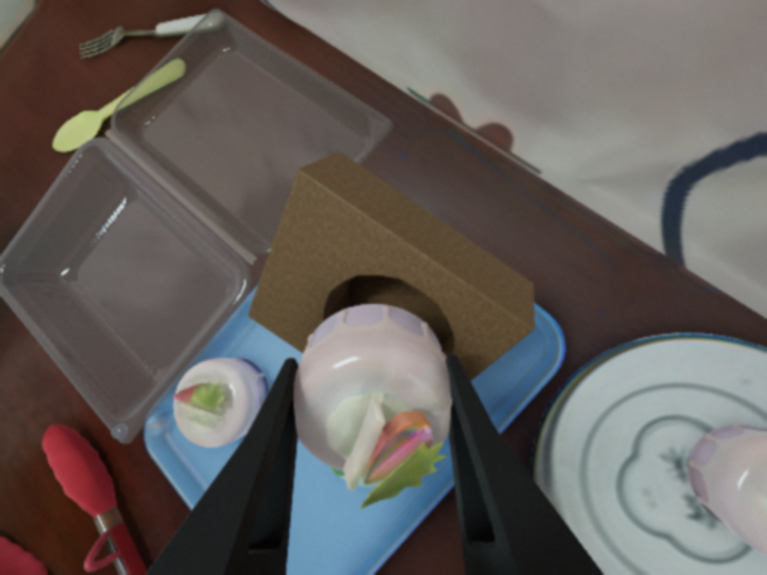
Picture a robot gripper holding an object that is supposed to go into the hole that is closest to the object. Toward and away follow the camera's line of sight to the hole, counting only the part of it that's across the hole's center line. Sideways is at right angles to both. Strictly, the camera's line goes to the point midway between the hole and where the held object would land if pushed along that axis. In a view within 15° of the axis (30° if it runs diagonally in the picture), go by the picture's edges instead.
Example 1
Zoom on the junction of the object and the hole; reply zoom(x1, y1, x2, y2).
zoom(210, 170, 490, 450)
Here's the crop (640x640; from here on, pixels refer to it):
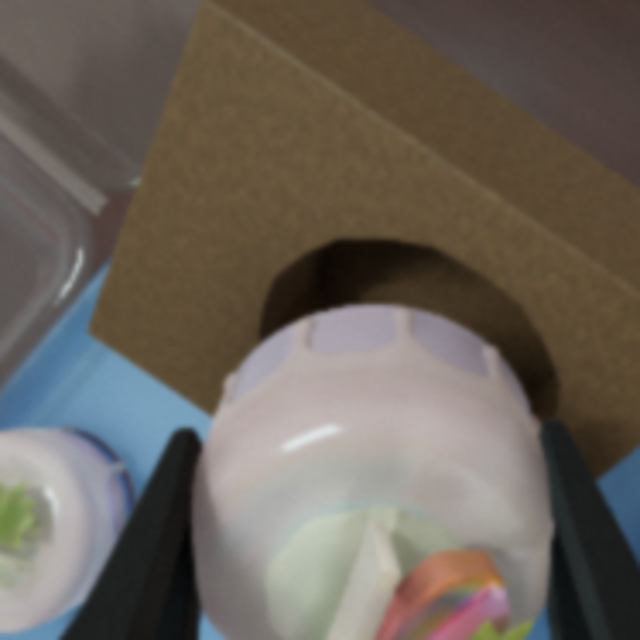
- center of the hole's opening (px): [400, 376]
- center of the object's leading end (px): [374, 446]
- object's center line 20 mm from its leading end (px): [374, 512]
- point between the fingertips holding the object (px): [370, 437]
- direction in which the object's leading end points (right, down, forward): [-0.02, -0.40, 0.92]

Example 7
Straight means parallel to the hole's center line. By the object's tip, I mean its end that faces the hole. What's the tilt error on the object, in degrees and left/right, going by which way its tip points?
16° left

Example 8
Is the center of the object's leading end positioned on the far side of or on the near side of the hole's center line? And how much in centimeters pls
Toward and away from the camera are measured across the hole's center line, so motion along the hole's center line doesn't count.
far side, 0.75 cm

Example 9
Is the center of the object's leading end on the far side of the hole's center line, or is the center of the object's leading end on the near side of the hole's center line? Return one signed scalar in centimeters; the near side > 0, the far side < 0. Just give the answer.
-0.75

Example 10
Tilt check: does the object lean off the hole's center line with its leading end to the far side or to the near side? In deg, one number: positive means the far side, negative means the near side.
16

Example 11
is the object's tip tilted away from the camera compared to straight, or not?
yes
